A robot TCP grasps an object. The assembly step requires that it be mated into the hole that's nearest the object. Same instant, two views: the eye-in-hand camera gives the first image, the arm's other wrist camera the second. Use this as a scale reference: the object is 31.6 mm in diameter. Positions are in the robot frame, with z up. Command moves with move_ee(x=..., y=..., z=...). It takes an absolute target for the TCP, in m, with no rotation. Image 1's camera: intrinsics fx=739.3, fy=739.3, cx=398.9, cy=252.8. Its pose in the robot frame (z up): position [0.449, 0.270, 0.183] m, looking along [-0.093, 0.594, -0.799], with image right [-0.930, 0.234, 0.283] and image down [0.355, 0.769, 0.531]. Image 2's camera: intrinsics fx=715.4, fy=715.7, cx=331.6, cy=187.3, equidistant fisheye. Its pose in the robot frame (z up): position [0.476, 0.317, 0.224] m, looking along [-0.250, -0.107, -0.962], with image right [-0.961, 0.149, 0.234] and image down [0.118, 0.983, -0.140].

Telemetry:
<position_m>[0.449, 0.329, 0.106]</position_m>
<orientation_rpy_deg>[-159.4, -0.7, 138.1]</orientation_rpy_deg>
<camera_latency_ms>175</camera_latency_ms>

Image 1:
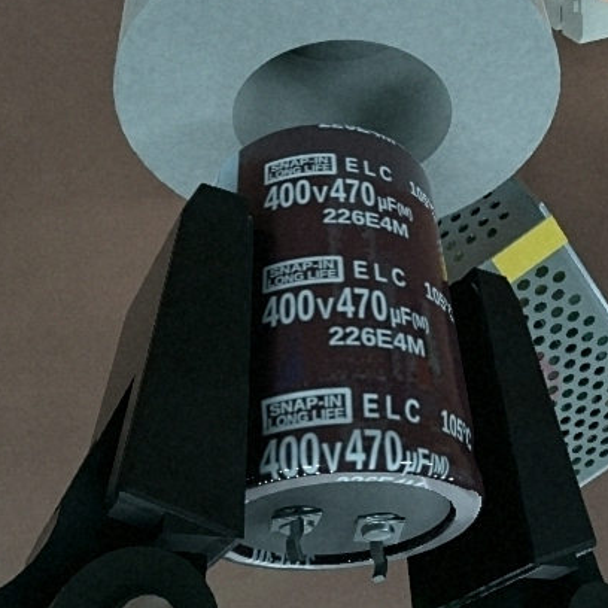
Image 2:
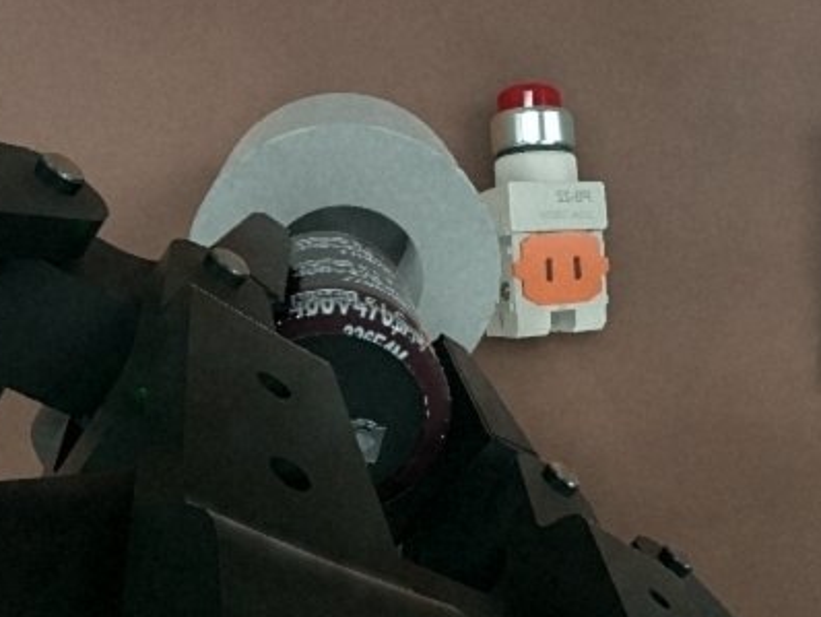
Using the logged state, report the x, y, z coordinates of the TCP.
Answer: [0.449, 0.329, 0.106]
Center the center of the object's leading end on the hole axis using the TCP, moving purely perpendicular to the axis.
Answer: move_ee(x=0.445, y=0.330, z=0.107)
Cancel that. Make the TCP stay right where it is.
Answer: move_ee(x=0.449, y=0.329, z=0.106)
